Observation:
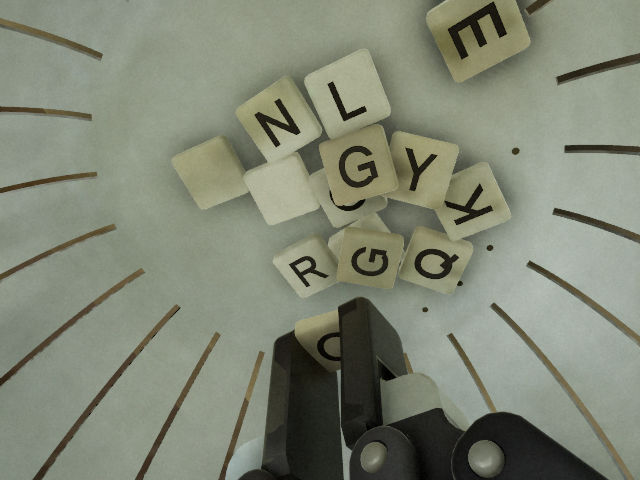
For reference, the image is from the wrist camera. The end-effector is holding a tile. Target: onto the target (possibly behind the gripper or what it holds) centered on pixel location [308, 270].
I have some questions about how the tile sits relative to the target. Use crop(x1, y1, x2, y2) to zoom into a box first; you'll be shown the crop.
crop(220, 160, 450, 390)
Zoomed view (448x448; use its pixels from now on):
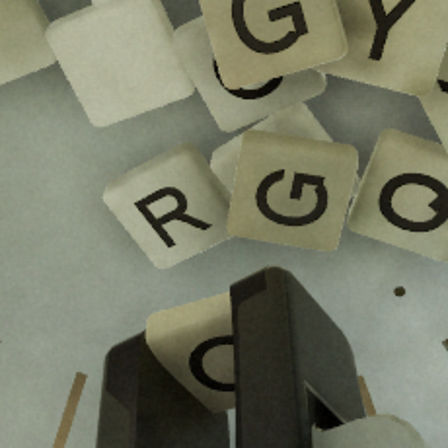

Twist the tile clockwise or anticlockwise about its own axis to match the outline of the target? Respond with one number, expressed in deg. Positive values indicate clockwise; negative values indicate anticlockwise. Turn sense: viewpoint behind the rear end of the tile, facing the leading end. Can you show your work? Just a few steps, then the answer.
Across its leading end, its midline runs from (169, 356) to (292, 323)
Matched to the target, that would run from (175, 364) to (286, 314)
So it's rolled about 12° clockwise
=> -12

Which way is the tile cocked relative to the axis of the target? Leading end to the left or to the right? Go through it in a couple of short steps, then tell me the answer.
Leading end at (229, 340)
10 mm back along its center line: (231, 396)
If it were straight, that would be at (223, 390)
The difference has a component of 9.6 px to the right
At about 7.51 px/mm, that's 9.6 / 7.51 = 1.3 mm
Its rear end leans asin(1.3 / 10) = 7° that way, so its leading end points to the left
=> Left

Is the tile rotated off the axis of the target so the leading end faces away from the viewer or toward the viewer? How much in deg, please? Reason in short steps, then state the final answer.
If it were straight, the tile would be seen about 42° from end-on
It's seen about 47° from end-on
Its rear end leans 47 - 42 = 5° away from the viewer, so its leading end points toward the viewer
=> 5° toward

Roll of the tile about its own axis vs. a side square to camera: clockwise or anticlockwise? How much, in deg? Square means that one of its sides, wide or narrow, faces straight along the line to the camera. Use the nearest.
19° anticlockwise

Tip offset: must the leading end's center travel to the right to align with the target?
No

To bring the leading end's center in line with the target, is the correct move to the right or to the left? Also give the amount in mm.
12.5 mm left

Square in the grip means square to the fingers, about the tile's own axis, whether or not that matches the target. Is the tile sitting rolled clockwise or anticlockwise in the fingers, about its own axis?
Clockwise
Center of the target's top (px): (172, 214)
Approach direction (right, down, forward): [0.12, -0.49, 0.87]
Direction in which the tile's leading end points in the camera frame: [0.00, -0.57, 0.82]
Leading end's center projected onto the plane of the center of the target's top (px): (243, 227)
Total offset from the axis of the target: 12.5 mm
